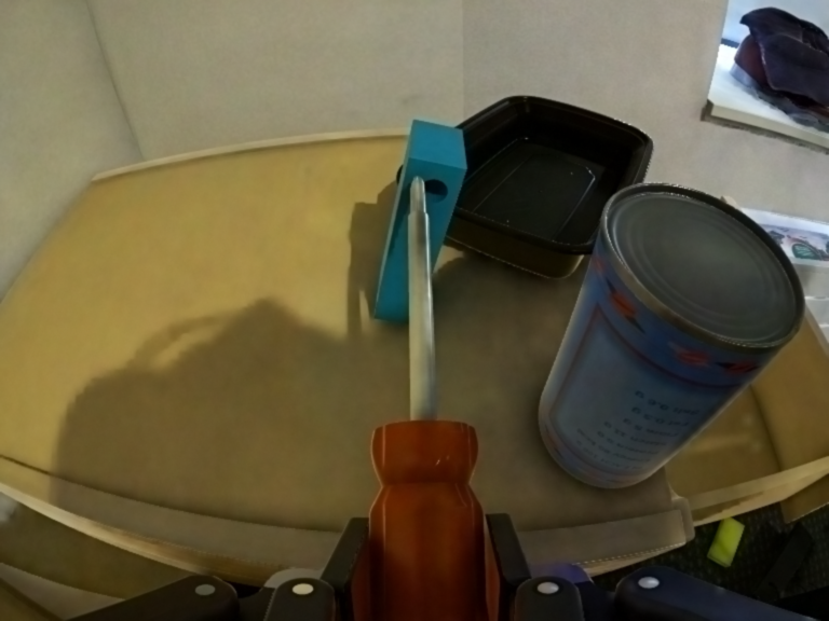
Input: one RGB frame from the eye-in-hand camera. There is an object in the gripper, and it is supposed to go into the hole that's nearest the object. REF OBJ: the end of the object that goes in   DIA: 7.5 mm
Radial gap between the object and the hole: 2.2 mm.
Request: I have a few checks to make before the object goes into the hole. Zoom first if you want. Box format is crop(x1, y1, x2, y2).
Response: crop(340, 110, 490, 260)
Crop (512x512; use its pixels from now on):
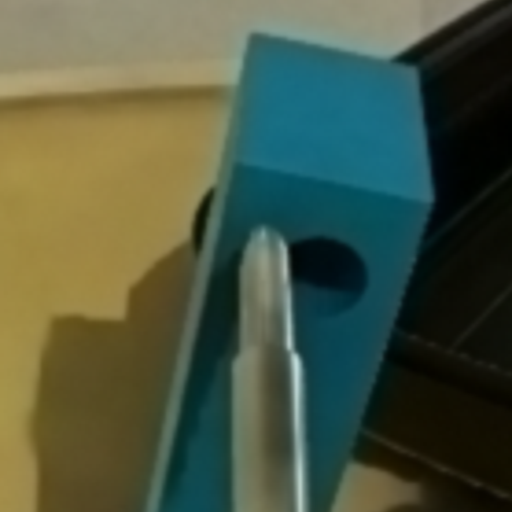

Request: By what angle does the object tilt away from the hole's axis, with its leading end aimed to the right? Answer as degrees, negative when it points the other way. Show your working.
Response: Leading end at (263, 227)
30 mm back along its center line: (269, 422)
If it were straight, that would be at (252, 377)
The difference has a component of 18.2 px to the right
At about 9.82 px/mm, that's 18.2 / 9.82 = 1.9 mm
Its tail end leans asin(1.9 / 30) = 4° that way, so its leading end points to the left
Answer: -4

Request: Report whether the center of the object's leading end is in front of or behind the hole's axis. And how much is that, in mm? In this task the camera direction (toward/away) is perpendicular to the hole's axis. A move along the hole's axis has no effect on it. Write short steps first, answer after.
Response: Leading end at (263, 227), hole at (319, 278)
Gap along the axis ≈ 3.8 mm
Pushed straight in, it lands at (264, 211)
Its miss has a component of 64.6 px toward the viewer
Scale that way ≈ 6.98 px/mm
Offset = 64.6 / 6.98 = 9.3 mm
Answer: in front, 9.3 mm

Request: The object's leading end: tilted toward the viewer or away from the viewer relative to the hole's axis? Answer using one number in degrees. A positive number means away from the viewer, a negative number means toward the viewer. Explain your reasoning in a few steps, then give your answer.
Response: If it were straight, the object would be seen about 31° from end-on
It's seen about 42° from end-on
Its tail end leans 42 - 31 = 11° away from the viewer, so its leading end points toward the viewer
Answer: -11

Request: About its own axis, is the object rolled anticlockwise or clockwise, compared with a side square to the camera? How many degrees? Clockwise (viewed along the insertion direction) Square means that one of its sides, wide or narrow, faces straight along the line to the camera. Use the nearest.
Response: clockwise, 18°

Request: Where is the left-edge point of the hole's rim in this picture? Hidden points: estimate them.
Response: (270, 276)

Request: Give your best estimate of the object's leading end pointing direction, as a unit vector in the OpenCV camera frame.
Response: [-0.02, -0.87, 0.49]
